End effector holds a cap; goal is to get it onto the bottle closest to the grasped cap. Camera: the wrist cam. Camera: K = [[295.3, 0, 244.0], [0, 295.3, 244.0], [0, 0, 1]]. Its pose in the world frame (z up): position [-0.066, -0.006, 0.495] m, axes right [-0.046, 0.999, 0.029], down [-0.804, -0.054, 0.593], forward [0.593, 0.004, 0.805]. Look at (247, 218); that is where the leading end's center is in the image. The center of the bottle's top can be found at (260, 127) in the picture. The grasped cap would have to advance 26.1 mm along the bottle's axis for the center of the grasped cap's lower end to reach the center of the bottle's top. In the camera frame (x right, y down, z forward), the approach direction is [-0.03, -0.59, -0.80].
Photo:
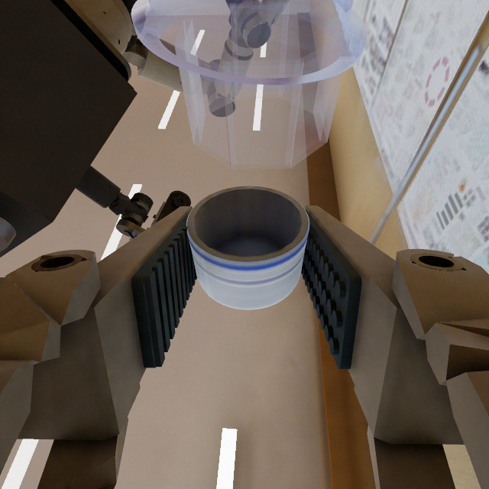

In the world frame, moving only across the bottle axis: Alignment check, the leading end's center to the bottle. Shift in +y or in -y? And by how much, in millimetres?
+y, 3.3 mm
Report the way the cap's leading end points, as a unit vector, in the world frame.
[0.18, 0.01, -0.98]
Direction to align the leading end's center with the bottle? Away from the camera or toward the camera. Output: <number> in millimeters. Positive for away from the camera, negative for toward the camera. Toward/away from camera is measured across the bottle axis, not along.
2.0
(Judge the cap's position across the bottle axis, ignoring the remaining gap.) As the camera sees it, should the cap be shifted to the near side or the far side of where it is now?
the far side
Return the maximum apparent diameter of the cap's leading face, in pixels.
124 px
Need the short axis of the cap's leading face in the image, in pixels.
78 px
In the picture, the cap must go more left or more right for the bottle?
More right
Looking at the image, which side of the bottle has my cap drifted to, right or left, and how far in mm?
Left, 3.1 mm
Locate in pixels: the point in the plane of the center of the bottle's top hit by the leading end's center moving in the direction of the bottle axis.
(245, 133)
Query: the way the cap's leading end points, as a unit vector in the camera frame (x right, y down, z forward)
[-0.02, -0.73, -0.68]
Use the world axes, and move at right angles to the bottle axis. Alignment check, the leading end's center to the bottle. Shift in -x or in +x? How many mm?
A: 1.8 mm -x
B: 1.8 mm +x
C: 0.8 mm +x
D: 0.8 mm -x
B
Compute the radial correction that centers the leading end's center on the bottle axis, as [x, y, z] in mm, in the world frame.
[1.8, 3.3, 0.0]
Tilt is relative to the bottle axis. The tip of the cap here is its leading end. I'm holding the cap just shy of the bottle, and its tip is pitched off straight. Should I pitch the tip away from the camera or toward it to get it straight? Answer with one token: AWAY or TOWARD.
TOWARD
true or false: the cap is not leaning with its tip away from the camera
false
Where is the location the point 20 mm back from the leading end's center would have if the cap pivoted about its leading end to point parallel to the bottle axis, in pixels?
(248, 258)
